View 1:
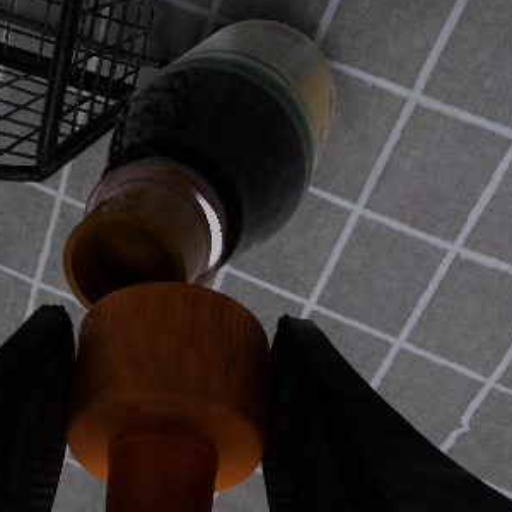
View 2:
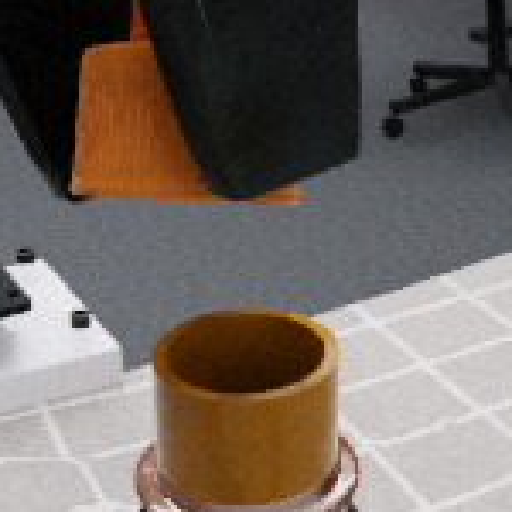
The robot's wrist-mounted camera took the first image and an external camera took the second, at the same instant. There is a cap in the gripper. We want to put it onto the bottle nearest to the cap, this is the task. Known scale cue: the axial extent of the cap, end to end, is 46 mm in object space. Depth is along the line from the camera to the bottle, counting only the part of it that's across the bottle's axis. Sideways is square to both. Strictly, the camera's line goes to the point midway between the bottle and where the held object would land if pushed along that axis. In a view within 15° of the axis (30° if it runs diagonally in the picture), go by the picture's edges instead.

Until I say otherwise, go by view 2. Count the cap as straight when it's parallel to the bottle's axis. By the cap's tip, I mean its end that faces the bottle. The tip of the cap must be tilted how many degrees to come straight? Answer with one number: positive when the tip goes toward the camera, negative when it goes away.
-20°
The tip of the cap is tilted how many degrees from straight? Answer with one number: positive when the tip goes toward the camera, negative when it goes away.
+20°
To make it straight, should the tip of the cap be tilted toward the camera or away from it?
The tip should be tilted 20° away from the camera.
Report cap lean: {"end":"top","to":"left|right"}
{"end":"top","to":"right"}
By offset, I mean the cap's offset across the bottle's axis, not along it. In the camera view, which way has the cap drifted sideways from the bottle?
To the left
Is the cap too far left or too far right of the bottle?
left
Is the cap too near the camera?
No
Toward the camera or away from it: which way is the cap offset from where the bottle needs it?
Away
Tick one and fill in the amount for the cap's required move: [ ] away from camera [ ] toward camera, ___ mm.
Toward camera, 13.4 mm
